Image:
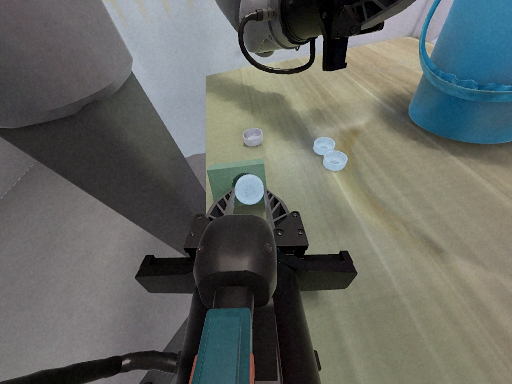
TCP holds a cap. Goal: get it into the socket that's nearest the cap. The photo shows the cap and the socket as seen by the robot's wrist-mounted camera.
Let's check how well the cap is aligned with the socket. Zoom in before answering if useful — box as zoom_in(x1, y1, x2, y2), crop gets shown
zoom_in(190, 130, 290, 230)
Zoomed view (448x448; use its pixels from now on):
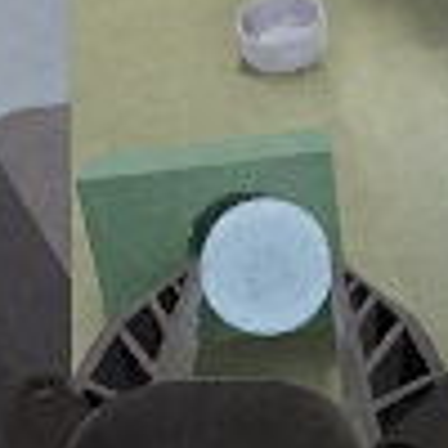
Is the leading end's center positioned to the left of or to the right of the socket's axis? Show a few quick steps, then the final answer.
Leading end at (267, 260), socket at (249, 252)
Gap along the axis ≈ 5.3 mm
Pushed straight in, it lands at (267, 253)
Its miss has a component of 18.3 px right
Scale that way ≈ 3.76 px/mm
Offset = 18.3 / 3.76 = 4.9 mm
Final answer: Right
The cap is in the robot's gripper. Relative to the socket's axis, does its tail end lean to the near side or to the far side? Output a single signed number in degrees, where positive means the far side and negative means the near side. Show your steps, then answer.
If it were straight, the cap would be seen about 20° from end-on
It's seen about 17° from end-on
Its tail end leans 20 - 17 = 3° to the near side, so its leading end points to the far side
Final answer: -3
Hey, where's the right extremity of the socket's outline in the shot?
(311, 258)
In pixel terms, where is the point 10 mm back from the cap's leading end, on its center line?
(265, 271)
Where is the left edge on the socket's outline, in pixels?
(186, 247)
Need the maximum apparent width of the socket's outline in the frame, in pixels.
125 px
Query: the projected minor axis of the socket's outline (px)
117 px
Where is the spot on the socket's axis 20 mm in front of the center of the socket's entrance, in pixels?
(245, 280)
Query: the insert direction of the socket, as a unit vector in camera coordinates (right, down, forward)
[-0.02, -0.37, 0.93]
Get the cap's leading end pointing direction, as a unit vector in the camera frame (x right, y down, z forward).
[0.00, -0.31, 0.95]
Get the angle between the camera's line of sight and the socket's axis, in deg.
20°
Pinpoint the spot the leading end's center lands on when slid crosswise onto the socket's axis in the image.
(248, 259)
